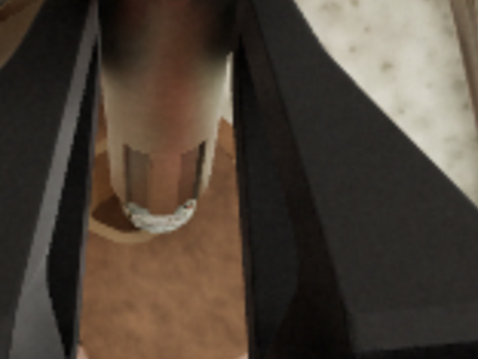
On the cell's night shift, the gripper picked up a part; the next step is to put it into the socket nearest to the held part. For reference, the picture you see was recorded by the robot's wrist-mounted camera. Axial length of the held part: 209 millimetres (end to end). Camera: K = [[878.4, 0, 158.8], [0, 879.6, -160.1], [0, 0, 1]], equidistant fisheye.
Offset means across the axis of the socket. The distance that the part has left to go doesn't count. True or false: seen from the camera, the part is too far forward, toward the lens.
True
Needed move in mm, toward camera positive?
-4.0 mm
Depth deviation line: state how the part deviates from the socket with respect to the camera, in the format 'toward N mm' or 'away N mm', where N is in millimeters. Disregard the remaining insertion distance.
toward 4.0 mm
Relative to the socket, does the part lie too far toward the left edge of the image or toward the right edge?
It lies too far toward the right edge.
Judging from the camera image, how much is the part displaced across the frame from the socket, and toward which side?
6.7 mm toward the right
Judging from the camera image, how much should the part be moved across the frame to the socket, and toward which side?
6.7 mm toward the left
